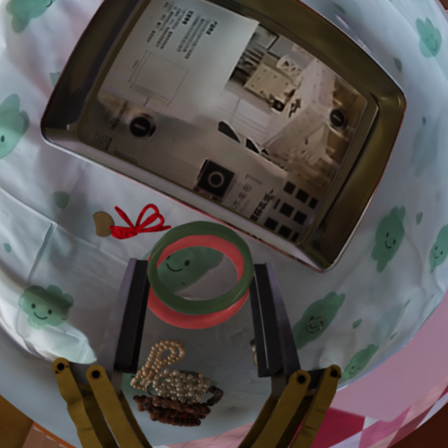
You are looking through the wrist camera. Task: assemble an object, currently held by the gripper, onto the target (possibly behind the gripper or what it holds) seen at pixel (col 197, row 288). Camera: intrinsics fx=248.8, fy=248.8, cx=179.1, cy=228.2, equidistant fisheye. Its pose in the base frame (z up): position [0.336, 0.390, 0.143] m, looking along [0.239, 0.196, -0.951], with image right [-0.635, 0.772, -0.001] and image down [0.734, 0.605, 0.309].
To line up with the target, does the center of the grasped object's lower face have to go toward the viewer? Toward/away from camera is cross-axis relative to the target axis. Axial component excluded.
no
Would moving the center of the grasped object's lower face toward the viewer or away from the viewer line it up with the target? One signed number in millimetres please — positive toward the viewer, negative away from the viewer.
-21.6
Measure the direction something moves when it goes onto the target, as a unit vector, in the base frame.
[0.00, 0.00, -1.00]
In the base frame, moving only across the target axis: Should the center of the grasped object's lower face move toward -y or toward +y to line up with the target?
+y
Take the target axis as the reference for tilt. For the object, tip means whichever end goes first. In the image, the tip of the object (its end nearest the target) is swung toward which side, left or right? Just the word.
right
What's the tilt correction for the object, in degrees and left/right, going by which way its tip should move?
3° left
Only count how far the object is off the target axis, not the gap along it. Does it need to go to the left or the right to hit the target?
left
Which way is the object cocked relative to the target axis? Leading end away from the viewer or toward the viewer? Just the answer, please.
toward
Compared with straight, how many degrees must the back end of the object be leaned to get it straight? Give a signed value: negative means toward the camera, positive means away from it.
-7°
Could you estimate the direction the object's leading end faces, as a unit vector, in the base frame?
[-0.12, -0.05, -0.99]
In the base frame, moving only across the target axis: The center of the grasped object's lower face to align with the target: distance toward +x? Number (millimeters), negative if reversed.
17.8
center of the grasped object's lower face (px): (200, 266)
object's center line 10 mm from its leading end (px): (201, 275)
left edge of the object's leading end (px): (151, 271)
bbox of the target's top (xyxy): [141, 236, 250, 329]
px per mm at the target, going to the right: 1.3
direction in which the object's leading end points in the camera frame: [0.04, -0.42, 0.91]
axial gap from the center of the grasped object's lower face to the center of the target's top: 7.4 mm
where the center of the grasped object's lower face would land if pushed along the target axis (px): (199, 261)
